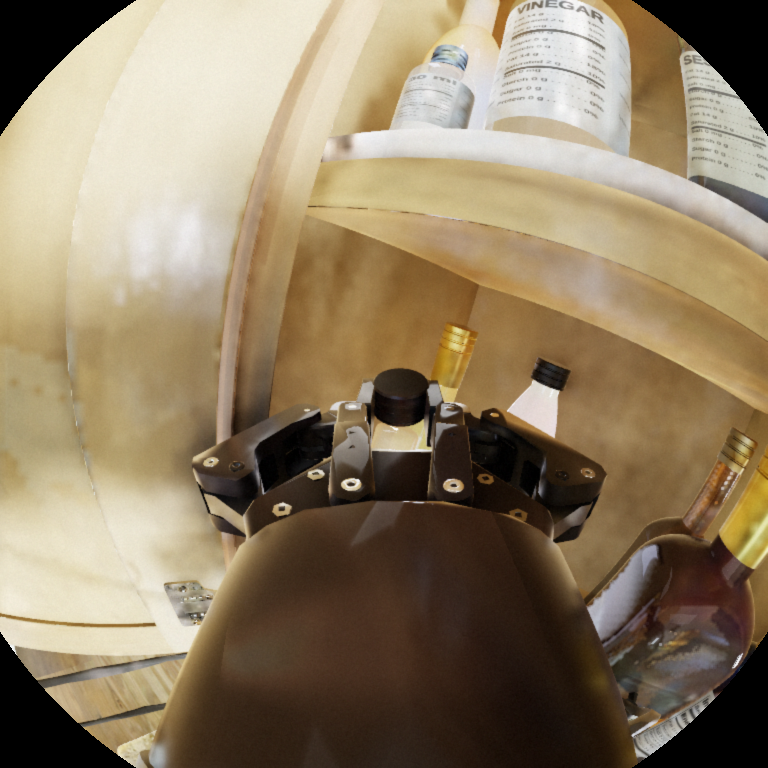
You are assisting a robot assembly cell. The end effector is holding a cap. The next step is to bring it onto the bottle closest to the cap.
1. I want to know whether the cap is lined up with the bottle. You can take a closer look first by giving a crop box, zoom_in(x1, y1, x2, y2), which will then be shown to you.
zoom_in(350, 360, 450, 460)
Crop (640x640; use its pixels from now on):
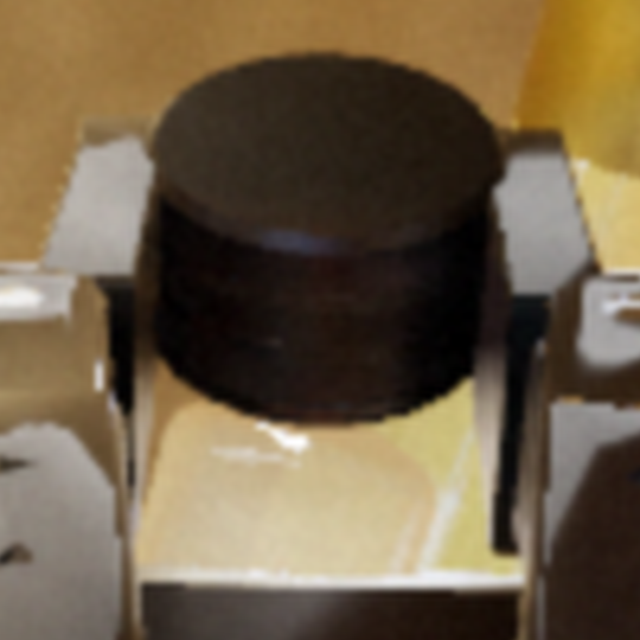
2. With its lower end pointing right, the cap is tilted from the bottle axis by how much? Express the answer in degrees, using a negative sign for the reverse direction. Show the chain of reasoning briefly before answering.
Lower end at (320, 317)
10 mm back along its center line: (323, 221)
If it were straight, that would be at (352, 212)
The difference has a component of 24.2 px left
At about 12.01 px/mm, that's 24.2 / 12.01 = 2.0 mm
Its rear end leans asin(2.0 / 10) = 12° that way, so its lower end points right
Answer: 12
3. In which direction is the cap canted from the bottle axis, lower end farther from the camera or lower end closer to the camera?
farther
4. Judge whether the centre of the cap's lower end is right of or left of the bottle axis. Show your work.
Lower end at (320, 317), bottle at (302, 466)
Gap along the axis ≈ 14.3 mm
Pushed straight on, it lands at (276, 460)
Its miss has a component of 26.1 px left
Scale that way ≈ 11.31 px/mm
Offset = 26.1 / 11.31 = 2.3 mm
Answer: left
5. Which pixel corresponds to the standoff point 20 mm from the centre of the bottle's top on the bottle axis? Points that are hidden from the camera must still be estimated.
(364, 264)
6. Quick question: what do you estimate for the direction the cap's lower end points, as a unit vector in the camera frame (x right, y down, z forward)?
[0.00, 0.84, 0.54]
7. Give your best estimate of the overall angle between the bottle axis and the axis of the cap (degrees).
19 degrees
